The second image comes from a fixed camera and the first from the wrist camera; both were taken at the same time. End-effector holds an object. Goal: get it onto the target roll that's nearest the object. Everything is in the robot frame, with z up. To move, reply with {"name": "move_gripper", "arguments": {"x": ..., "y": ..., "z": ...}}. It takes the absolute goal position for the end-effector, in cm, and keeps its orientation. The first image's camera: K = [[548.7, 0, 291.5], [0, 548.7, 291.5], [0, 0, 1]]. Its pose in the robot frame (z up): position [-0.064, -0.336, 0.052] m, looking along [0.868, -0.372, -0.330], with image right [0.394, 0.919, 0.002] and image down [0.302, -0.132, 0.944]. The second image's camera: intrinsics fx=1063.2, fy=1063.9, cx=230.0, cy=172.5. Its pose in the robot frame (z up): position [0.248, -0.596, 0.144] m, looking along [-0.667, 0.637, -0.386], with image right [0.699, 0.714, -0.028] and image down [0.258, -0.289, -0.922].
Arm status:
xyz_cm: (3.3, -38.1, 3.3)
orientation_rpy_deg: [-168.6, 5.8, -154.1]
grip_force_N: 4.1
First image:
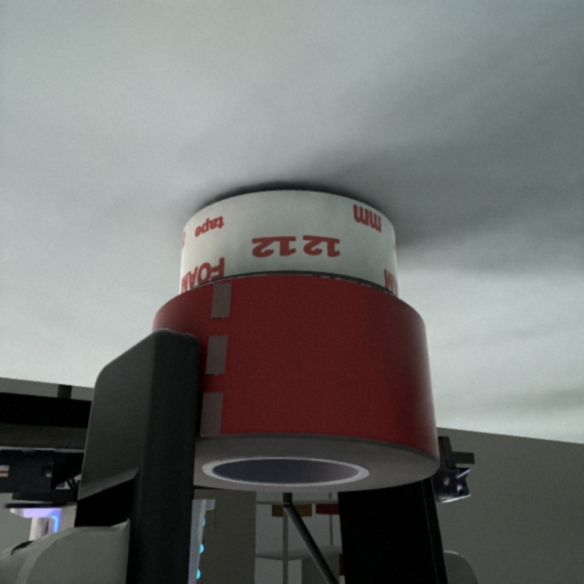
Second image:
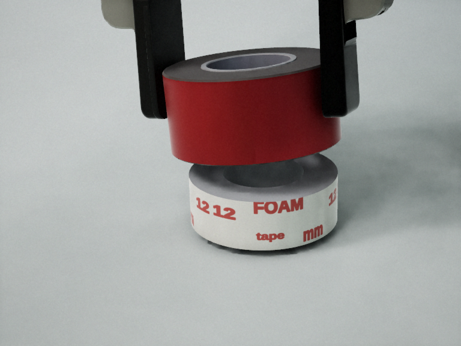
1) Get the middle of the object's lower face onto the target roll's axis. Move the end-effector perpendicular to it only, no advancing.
{"name": "move_gripper", "arguments": {"x": 3.8, "y": -38.3, "z": 3.3}}
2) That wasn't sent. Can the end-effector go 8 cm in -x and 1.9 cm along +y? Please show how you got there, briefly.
Now at (3.3, -38.1, 3.3)
Move by (-8.0, 1.9, 0.0)
x: 3.3 - 8.0 = -4.7
y: -38.1 + 1.9 = -36.2
z: 3.3 + 0.0 = 3.3
Answer: {"name": "move_gripper", "arguments": {"x": -4.7, "y": -36.2, "z": 3.3}}
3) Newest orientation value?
[-168.6, 5.8, -154.1]
